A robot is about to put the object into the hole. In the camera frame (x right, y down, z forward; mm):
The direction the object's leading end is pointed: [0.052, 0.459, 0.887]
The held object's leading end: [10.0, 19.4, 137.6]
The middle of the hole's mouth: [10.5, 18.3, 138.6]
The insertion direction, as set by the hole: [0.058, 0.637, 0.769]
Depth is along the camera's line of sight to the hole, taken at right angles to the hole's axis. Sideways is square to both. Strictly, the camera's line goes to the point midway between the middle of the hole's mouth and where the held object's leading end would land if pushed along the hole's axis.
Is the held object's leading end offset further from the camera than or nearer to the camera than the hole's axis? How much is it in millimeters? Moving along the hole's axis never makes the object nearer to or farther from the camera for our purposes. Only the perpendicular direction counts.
nearer, 2 mm

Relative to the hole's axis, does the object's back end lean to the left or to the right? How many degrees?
right, 1 deg

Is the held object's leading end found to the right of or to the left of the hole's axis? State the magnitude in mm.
0 mm

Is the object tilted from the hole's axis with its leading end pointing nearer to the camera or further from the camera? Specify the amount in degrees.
further, 12 deg
